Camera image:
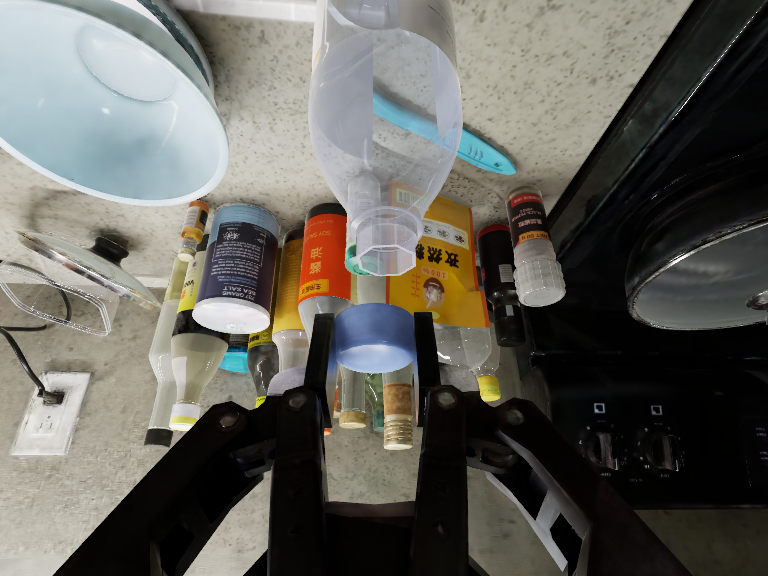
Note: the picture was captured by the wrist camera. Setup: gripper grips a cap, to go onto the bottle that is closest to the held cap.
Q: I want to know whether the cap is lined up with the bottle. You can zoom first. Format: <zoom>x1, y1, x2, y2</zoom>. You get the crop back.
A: <zoom>300, 200, 500, 400</zoom>
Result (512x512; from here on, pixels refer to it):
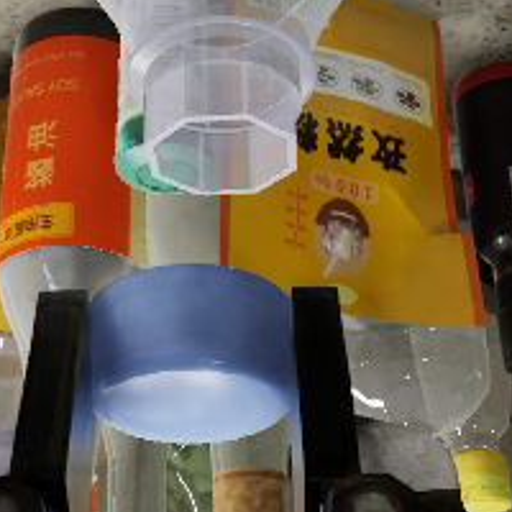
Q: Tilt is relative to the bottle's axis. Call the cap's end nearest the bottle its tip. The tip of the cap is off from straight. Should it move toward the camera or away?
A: toward
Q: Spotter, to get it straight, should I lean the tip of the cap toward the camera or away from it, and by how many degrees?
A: Toward the camera, 5°
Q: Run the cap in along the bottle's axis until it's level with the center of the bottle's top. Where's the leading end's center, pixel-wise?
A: (191, 156)
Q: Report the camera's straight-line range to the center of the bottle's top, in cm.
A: 18.7 cm
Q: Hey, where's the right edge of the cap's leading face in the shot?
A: (294, 314)
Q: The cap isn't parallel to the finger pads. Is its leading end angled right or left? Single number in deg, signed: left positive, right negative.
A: 0
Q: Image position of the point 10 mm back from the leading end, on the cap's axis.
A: (191, 374)
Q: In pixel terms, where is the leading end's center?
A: (191, 315)
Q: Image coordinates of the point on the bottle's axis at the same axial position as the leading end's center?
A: (224, 316)
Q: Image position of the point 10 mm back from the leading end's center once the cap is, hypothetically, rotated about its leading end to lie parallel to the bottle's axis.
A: (191, 376)
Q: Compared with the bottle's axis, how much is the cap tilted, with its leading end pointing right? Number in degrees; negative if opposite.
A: 0
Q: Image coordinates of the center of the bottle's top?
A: (222, 157)
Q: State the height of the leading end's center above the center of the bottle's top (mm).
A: 29.0
